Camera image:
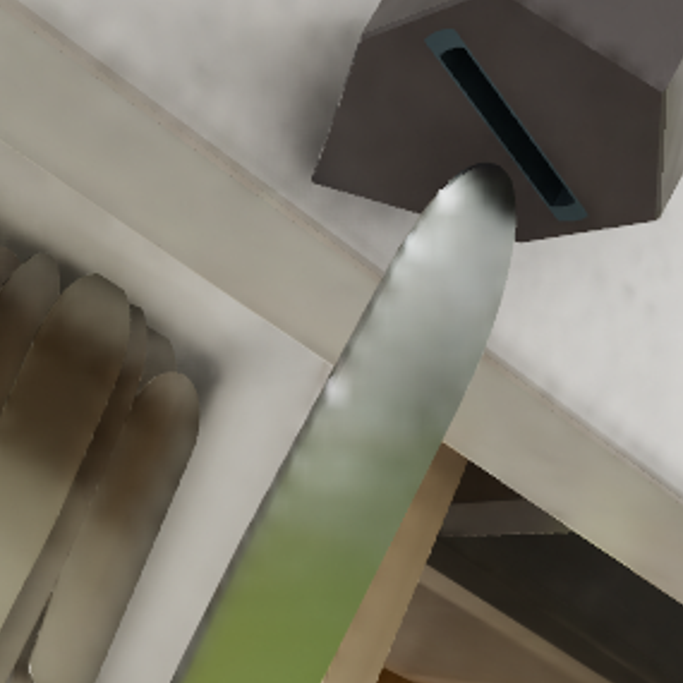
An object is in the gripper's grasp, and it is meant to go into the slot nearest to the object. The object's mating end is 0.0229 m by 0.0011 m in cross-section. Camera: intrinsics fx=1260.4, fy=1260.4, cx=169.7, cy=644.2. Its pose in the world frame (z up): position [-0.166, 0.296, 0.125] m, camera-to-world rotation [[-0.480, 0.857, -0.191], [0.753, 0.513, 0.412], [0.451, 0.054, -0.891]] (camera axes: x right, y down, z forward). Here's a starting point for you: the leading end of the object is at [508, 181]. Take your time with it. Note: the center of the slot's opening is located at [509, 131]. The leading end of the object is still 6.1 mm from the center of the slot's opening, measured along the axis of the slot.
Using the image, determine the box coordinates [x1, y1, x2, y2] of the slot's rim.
[436, 44, 577, 208]

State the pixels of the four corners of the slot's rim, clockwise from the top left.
[436, 53], [462, 44], [577, 203], [551, 208]

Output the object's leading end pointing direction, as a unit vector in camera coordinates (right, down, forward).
[0.46, -0.85, 0.25]

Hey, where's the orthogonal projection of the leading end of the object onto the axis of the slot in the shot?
[487, 171]

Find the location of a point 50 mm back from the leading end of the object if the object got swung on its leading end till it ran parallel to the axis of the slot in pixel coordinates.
[312, 539]

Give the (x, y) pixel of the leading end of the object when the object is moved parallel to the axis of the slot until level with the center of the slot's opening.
[530, 140]

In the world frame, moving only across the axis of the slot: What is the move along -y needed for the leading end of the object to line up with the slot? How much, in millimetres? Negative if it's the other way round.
2.2

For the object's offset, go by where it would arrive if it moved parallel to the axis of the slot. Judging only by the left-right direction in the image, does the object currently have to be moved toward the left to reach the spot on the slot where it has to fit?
Yes

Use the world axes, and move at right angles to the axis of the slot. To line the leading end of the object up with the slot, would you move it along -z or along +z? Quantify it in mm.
-z, 1.4 mm

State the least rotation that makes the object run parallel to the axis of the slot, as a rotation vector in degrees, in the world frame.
[0, 3, 1]

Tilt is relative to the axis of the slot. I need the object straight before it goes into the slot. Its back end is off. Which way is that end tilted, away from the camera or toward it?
Toward the camera.

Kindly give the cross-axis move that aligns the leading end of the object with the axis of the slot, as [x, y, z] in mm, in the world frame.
[0.0, -2.2, -1.4]

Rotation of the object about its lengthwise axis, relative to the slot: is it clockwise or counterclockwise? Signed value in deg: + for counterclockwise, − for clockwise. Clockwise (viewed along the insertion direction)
-16

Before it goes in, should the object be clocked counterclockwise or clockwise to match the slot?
counterclockwise

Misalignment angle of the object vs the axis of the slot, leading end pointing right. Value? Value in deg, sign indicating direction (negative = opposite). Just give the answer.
-1
